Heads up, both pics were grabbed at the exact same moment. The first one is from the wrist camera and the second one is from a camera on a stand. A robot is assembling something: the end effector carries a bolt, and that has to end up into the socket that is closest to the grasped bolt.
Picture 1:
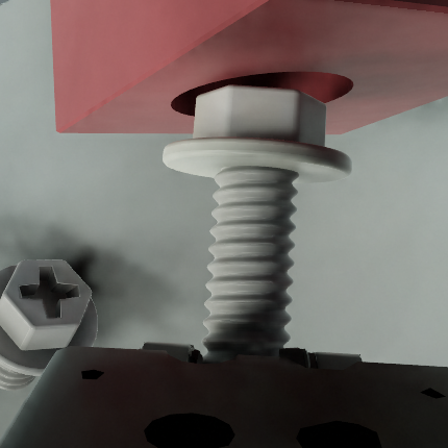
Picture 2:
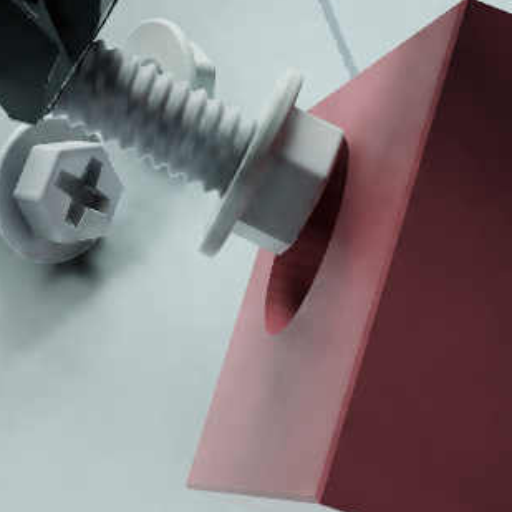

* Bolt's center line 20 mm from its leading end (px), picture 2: [206, 142]
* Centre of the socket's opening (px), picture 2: [305, 235]
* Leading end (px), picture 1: [261, 96]
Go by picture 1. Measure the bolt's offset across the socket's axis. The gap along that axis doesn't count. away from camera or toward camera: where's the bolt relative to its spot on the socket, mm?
toward camera, 9.1 mm
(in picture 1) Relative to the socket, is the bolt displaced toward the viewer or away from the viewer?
Toward the viewer
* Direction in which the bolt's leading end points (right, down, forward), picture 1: [0.06, -0.96, 0.27]
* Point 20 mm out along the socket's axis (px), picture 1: [274, 199]
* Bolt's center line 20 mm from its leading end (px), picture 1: [254, 206]
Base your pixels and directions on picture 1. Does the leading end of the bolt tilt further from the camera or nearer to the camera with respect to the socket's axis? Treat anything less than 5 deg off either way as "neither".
neither
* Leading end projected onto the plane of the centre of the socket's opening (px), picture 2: [326, 200]
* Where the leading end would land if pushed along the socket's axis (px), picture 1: [260, 85]
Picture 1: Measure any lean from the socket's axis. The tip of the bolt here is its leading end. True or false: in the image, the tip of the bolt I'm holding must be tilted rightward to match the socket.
False
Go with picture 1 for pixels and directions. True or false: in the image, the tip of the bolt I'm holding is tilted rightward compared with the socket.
True
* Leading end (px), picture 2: [314, 196]
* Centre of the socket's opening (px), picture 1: [262, 96]
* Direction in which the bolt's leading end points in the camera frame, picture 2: [0.90, 0.44, 0.04]
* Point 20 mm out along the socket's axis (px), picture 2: [195, 196]
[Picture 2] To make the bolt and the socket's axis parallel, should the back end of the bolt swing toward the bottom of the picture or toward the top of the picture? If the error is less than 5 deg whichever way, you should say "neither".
Down
